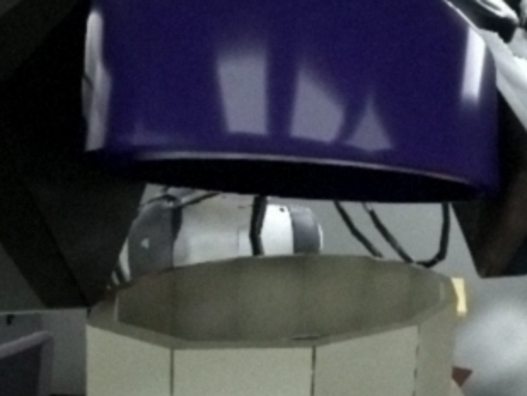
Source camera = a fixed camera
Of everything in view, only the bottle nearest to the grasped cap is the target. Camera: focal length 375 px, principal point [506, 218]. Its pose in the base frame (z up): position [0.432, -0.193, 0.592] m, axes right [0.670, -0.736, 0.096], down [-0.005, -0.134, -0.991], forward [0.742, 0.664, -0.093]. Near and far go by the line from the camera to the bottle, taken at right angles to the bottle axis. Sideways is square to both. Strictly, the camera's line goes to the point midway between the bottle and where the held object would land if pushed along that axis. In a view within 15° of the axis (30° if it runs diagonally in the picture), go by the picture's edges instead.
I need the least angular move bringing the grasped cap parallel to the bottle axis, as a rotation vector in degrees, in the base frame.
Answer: [9, -2, 0]

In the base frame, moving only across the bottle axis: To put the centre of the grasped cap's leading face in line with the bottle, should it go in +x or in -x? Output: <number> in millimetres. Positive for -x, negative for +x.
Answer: 2.3

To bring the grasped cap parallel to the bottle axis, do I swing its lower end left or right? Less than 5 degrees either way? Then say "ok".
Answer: ok

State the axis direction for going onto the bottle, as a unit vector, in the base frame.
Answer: [0.00, 0.00, -1.00]

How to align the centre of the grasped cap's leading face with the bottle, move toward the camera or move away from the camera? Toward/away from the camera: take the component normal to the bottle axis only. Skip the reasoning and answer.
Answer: toward

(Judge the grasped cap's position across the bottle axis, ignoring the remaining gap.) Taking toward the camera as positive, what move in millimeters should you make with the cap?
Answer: 1.3 mm

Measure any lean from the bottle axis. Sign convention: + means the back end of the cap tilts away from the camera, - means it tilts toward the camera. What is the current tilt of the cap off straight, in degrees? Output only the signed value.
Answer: +9

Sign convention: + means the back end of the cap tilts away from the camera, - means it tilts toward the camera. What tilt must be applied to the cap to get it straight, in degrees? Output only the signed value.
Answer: -9
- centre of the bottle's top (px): [309, 283]
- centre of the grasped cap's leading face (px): [331, 192]
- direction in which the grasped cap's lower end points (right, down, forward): [-0.01, 1.00, -0.04]
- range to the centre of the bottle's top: 5.0 cm
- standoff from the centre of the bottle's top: 10.8 mm
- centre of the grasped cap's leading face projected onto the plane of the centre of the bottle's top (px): [327, 279]
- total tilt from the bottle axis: 9 degrees
